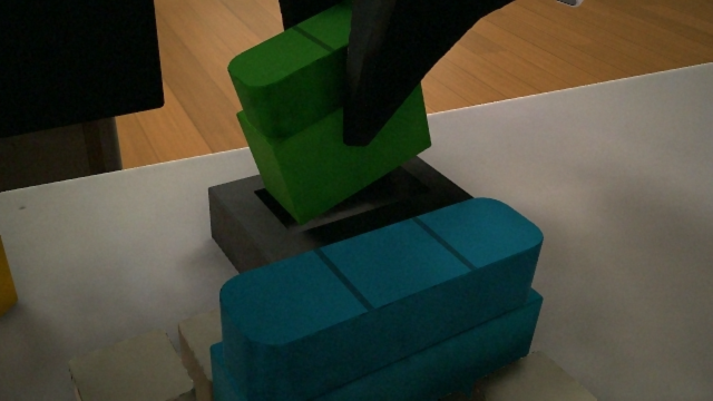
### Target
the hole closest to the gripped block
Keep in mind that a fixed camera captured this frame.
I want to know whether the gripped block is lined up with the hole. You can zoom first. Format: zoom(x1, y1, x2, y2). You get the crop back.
zoom(160, 0, 510, 350)
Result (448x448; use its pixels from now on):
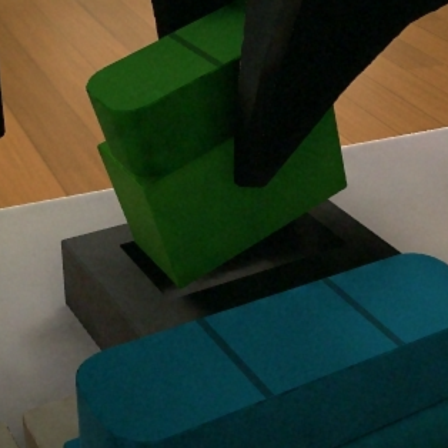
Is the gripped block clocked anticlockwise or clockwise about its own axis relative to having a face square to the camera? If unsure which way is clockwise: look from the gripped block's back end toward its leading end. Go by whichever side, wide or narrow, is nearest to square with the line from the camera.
anticlockwise
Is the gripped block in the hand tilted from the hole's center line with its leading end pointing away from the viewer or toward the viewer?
away
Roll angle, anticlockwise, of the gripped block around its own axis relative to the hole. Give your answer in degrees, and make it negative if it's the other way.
0.6
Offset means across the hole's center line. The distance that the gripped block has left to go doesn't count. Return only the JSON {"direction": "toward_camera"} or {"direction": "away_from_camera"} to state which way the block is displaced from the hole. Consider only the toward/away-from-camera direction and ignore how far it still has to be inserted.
{"direction": "toward_camera"}
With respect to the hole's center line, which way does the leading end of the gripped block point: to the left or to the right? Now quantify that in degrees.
right, 15.0 deg
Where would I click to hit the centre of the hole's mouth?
(235,244)
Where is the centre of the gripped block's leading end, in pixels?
(241,214)
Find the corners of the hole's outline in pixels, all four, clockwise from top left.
(118,244), (289,198), (348,244), (168,300)
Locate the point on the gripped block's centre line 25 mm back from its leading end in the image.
(222,149)
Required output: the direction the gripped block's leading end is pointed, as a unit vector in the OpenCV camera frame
[0.21, 0.72, 0.66]
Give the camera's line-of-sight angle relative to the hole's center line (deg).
57.8 deg
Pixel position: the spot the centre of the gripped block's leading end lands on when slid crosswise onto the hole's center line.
(237,211)
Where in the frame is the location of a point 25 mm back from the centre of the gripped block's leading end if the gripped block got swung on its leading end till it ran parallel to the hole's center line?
(245,140)
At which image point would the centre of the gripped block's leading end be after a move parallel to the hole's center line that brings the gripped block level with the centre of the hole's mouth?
(239,248)
